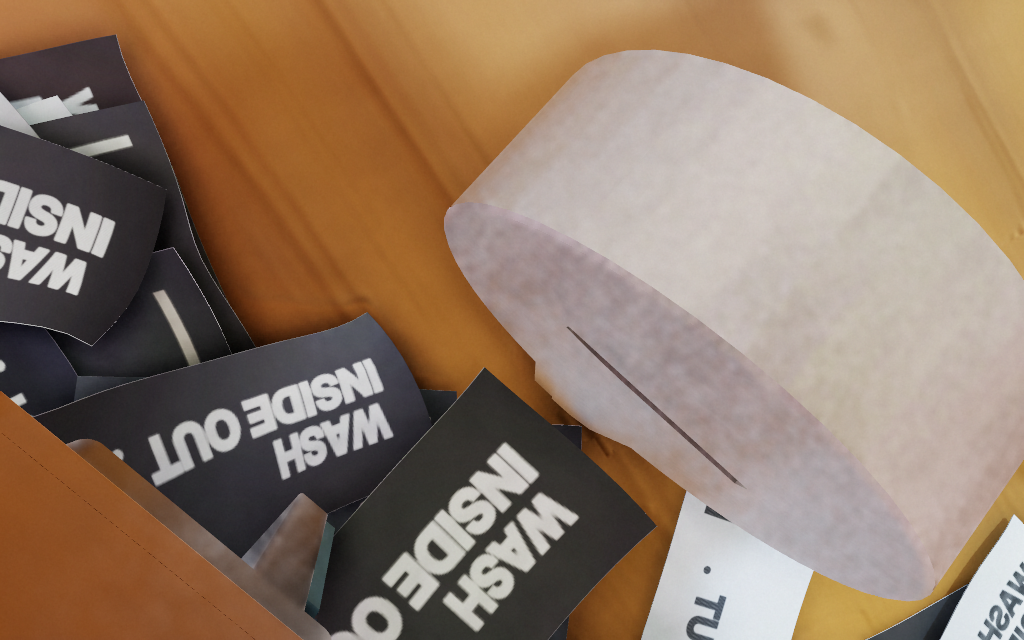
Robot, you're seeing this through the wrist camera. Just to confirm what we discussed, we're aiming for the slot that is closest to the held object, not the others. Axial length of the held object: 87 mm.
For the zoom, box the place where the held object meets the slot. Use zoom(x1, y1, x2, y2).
zoom(360, 130, 870, 640)
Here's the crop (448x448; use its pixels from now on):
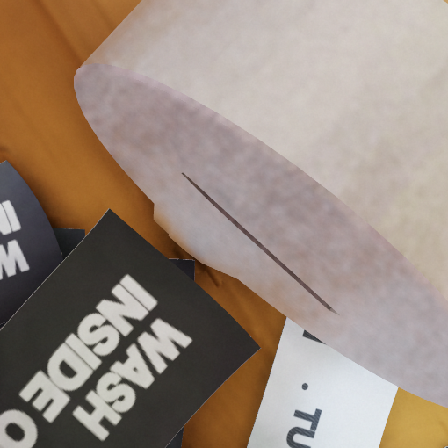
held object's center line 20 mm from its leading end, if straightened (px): (120, 356)
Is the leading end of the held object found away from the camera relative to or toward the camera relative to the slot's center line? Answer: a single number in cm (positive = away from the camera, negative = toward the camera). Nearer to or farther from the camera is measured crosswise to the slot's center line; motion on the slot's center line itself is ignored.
0.2
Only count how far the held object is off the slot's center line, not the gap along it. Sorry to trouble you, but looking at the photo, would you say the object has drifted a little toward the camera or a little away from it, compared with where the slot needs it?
away
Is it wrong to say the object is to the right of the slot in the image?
Yes
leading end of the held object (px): (187, 274)
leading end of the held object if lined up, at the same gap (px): (216, 297)
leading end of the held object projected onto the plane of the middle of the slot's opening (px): (229, 223)
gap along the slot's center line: 1.3 cm
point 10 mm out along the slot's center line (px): (226, 284)
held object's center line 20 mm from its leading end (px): (118, 354)
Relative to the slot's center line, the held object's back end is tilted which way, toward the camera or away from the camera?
away
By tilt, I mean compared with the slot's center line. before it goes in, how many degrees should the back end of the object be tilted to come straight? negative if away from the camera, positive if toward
+4°
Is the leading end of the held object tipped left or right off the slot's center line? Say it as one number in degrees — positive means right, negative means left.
1
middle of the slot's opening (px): (259, 244)
